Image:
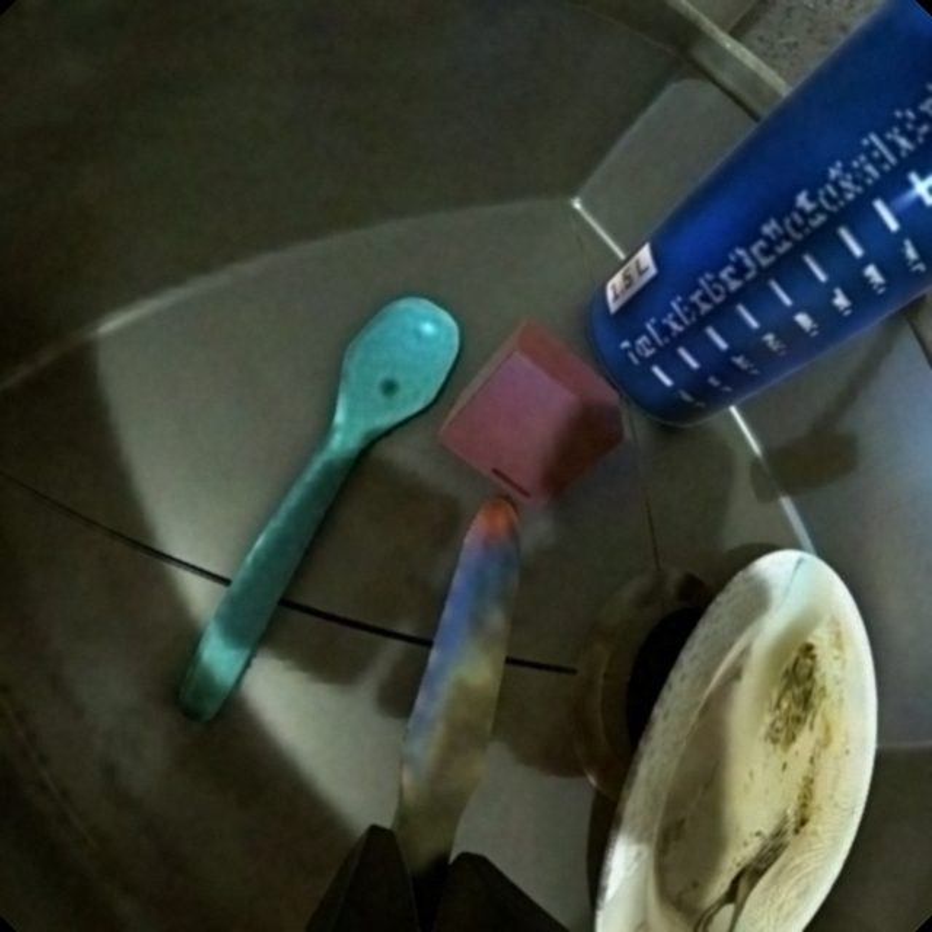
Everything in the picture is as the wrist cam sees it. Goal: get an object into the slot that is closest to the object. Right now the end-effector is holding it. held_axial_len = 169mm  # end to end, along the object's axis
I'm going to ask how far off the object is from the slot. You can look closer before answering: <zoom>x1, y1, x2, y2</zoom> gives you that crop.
<zoom>400, 360, 670, 630</zoom>
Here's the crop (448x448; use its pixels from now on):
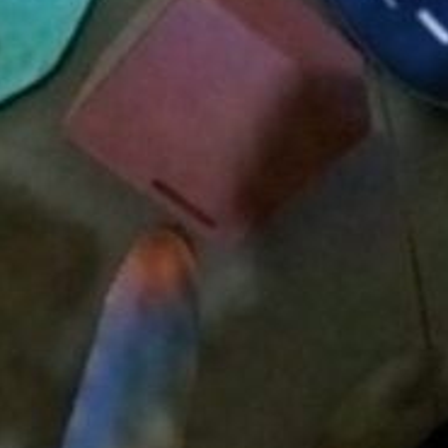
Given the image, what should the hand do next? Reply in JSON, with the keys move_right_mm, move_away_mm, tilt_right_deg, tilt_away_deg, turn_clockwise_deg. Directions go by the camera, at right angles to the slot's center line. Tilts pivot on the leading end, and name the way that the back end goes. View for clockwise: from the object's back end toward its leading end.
{"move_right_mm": 0.3, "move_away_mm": 2.8, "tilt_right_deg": -1, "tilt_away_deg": 0, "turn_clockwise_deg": 0}
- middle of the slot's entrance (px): (184, 204)
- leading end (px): (175, 234)
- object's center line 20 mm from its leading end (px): (156, 314)
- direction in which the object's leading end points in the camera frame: [0.21, -0.57, 0.79]
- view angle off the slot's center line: 38.0°
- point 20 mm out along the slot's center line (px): (166, 273)
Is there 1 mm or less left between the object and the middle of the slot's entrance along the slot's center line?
no
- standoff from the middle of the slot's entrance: 12.7 mm
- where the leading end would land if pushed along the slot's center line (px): (185, 192)
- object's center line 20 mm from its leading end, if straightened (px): (154, 313)
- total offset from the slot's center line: 2.8 mm
